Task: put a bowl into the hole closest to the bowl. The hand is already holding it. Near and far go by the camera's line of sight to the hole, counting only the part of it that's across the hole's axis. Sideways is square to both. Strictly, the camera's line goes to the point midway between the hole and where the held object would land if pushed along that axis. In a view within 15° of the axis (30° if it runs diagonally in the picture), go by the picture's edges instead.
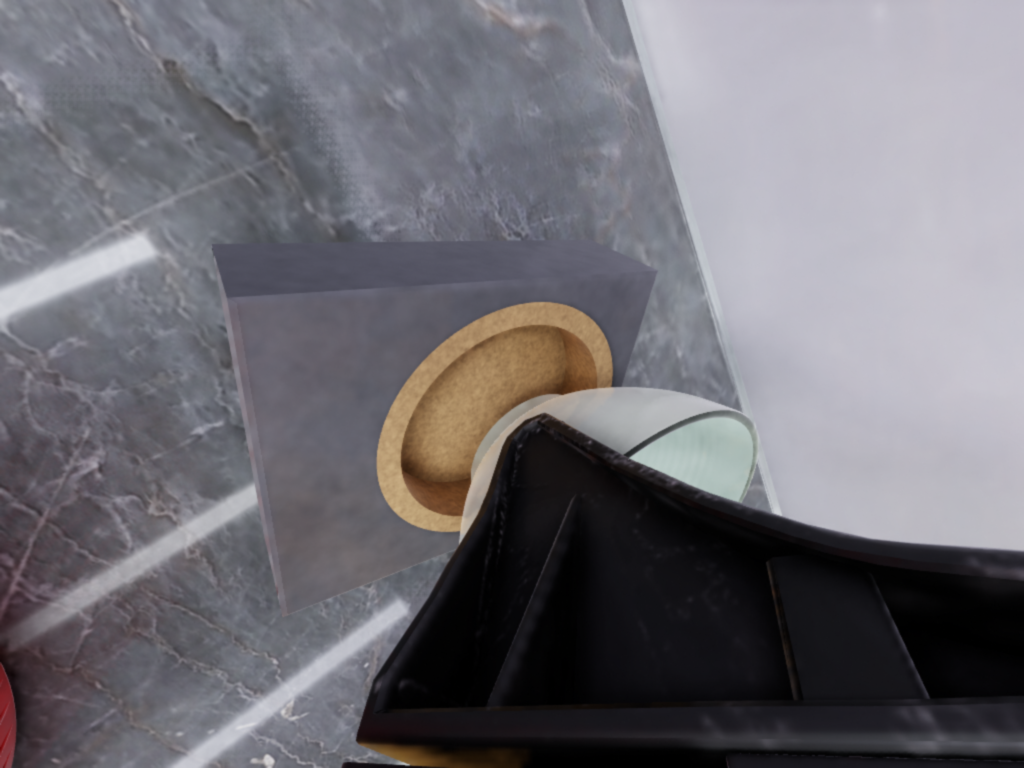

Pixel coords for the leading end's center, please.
(529, 451)
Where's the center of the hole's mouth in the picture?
(509, 428)
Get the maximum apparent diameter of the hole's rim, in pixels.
230 px
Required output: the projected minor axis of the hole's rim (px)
148 px
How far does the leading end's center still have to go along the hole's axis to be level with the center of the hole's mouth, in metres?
0.0021 m
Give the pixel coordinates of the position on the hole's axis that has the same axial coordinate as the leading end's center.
(512, 432)
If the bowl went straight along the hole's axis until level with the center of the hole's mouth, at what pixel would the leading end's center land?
(527, 448)
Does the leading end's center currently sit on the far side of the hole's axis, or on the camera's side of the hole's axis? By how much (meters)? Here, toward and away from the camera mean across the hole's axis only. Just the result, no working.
Far side, 0.0168 m
